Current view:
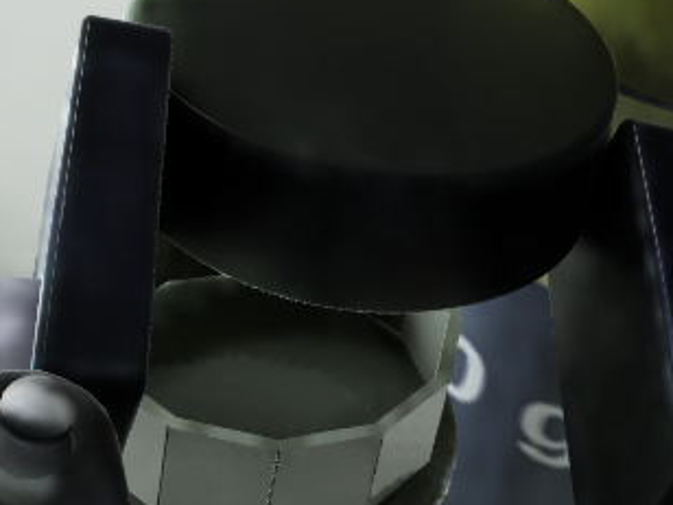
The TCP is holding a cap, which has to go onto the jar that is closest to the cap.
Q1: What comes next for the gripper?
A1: Shift the cap 6 mm to the left and 2 mm toward the viewer. Then push it straight on.
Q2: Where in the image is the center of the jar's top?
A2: (272, 305)
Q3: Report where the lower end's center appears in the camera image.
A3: (357, 164)
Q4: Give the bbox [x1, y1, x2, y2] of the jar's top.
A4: [70, 184, 461, 448]
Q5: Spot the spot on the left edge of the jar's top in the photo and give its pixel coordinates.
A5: (72, 272)
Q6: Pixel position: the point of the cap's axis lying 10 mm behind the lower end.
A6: (371, 75)
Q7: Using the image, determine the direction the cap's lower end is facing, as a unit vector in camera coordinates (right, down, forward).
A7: [-0.20, 0.81, 0.55]
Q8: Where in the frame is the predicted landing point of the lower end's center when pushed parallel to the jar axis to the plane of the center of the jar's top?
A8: (330, 304)
